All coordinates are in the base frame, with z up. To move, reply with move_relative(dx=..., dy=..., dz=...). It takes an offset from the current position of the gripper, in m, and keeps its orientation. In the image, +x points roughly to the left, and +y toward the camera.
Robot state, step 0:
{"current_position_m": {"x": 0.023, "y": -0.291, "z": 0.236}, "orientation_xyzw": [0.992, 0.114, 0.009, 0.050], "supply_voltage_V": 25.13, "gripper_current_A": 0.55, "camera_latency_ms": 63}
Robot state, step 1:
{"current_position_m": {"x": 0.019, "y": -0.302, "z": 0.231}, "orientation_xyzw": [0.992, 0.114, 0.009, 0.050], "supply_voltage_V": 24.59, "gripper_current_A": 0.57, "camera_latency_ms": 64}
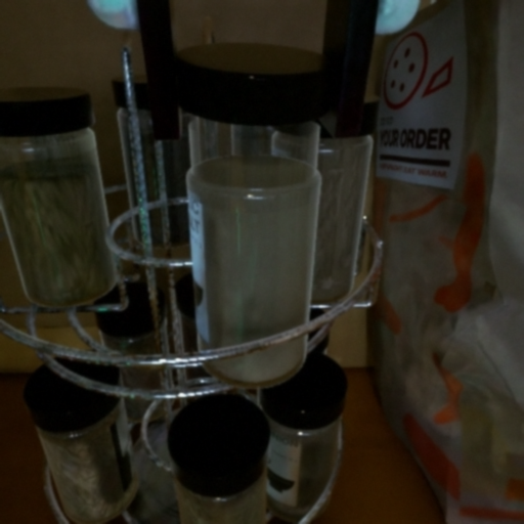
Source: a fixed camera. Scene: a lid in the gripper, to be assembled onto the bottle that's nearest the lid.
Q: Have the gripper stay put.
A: move_relative(dx=0.000, dy=0.000, dz=0.000)

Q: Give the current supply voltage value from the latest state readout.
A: 24.59 V
